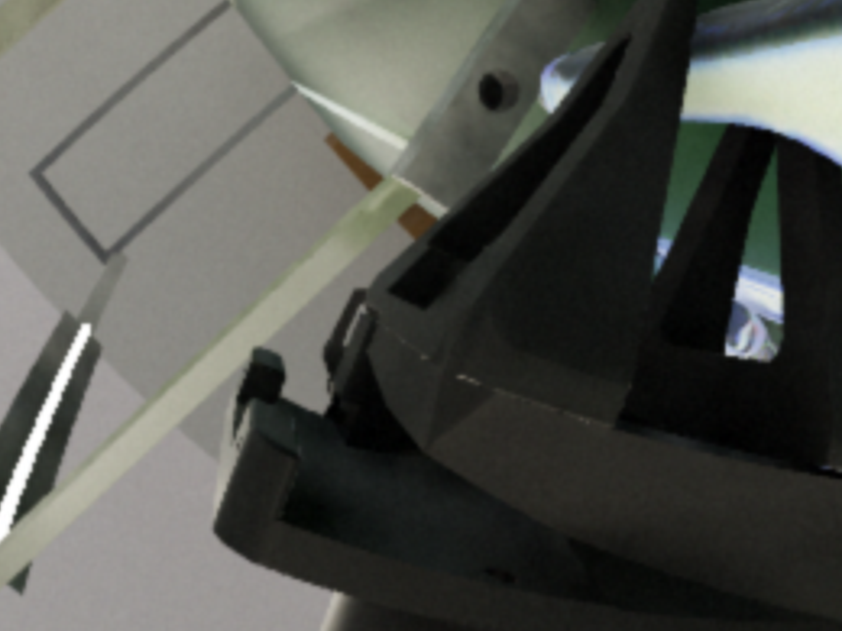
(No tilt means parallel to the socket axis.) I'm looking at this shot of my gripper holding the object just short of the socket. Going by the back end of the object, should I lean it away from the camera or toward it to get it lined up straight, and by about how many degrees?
Away from the camera, 2°
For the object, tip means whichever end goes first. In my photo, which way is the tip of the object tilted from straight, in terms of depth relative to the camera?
Away from the camera
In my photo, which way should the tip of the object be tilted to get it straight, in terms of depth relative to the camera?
Toward the camera
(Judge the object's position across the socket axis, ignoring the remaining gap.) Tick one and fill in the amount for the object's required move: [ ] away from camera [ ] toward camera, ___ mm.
Toward camera, 8 mm
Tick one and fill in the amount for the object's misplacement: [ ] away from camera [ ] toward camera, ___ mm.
Away from camera, 8 mm
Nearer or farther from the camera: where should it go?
nearer
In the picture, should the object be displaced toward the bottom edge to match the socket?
No
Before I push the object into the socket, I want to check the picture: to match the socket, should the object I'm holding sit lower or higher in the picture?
higher
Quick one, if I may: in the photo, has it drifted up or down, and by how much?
Down, 4 mm
